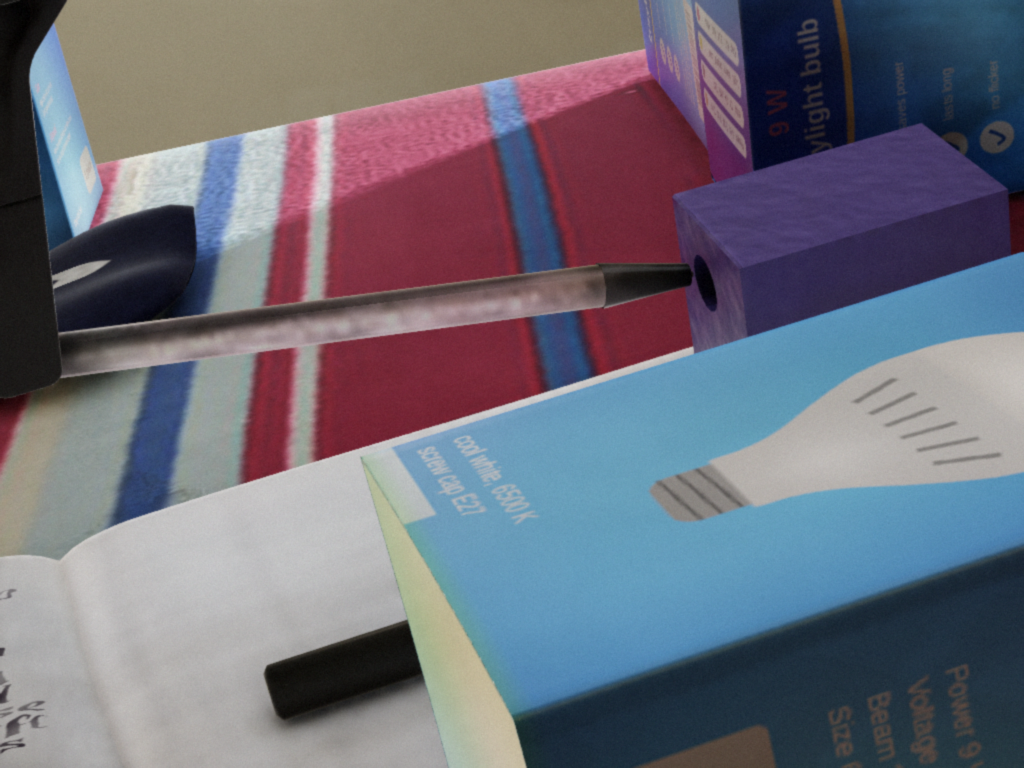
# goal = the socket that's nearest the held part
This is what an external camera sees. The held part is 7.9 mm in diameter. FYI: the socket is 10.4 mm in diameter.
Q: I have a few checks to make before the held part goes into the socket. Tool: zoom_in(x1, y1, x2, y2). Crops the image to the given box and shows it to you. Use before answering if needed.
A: zoom_in(490, 180, 740, 430)
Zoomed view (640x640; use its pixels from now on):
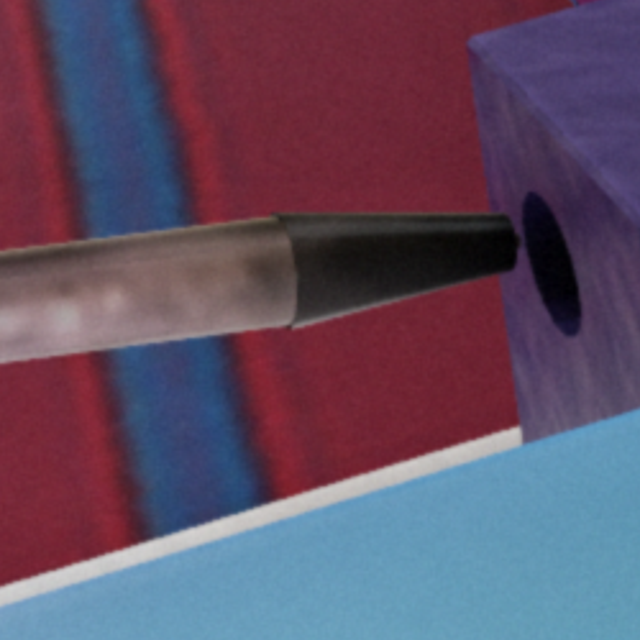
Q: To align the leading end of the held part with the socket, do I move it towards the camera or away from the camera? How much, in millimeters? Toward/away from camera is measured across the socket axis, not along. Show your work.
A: Leading end at (521, 239), socket at (551, 265)
Gap along the axis ≈ 2.4 mm
Pushed straight in, it lands at (553, 230)
Its miss has a component of 12.1 px towards the camera
Scale that way ≈ 3.94 px/mm
Offset = 12.1 / 3.94 = 3.1 mm
Answer: 3.1 mm away
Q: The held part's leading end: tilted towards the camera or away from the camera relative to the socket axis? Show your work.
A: If it were straight, the held part would be seen about 75° from end-on
It's seen about 72° from end-on
Its tail end leans 75 - 72 = 3° towards the camera, so its leading end points away from the camera
Answer: Away
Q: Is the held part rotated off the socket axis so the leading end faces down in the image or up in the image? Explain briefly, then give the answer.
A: Leading end at (521, 239)
30 mm back along its center line: (94, 295)
If it were straight, that would be at (104, 363)
The difference has a component of 67.8 px up in the image
At about 14.98 px/mm, that's 67.8 / 14.98 = 4.5 mm
Its tail end leans asin(4.5 / 30) = 9° that way, so its leading end points down in the image
Answer: Down
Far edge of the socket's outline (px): (531, 270)
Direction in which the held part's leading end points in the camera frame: [0.97, -0.13, 0.21]
